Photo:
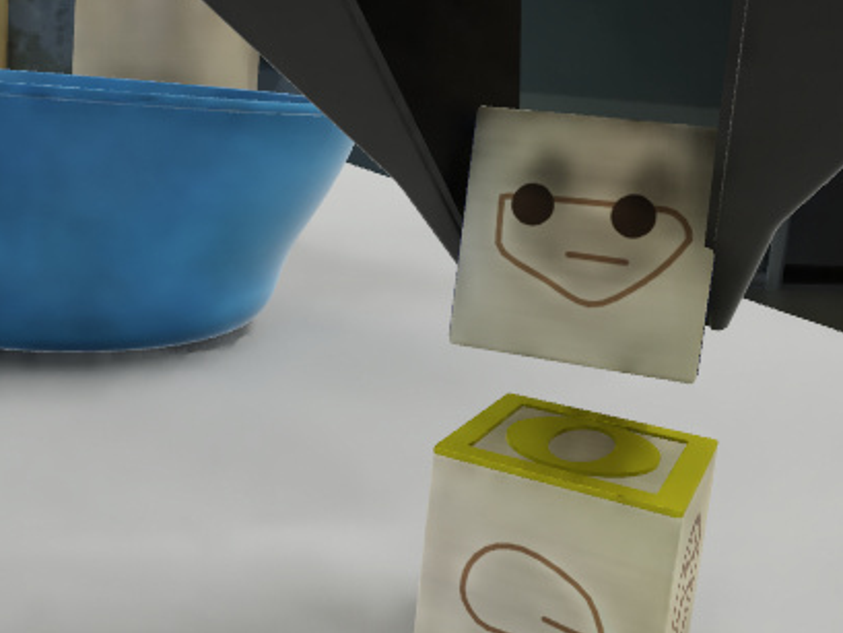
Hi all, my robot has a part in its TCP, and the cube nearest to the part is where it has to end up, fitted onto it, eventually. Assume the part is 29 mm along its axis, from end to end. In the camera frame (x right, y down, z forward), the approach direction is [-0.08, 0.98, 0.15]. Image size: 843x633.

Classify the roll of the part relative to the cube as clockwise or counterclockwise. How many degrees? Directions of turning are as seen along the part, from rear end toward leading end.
Counterclockwise, 10°
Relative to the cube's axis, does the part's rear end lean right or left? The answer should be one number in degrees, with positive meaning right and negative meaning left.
0
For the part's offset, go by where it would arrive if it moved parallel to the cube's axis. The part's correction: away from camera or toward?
Toward the camera.
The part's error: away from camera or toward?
Away from the camera.
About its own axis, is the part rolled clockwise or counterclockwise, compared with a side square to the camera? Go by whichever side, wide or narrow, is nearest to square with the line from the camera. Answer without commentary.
Clockwise
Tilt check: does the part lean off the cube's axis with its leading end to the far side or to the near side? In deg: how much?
Near side, 4°
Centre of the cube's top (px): (582, 442)
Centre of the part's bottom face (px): (576, 345)
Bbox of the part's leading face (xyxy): [446, 314, 696, 386]
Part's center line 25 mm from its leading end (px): (601, 156)
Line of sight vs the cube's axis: 72°
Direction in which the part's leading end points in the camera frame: [-0.11, 0.99, 0.09]
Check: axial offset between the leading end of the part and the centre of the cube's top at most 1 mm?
No
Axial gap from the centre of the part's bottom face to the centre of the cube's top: 10.9 mm
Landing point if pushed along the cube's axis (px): (566, 424)
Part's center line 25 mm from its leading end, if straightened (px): (600, 156)
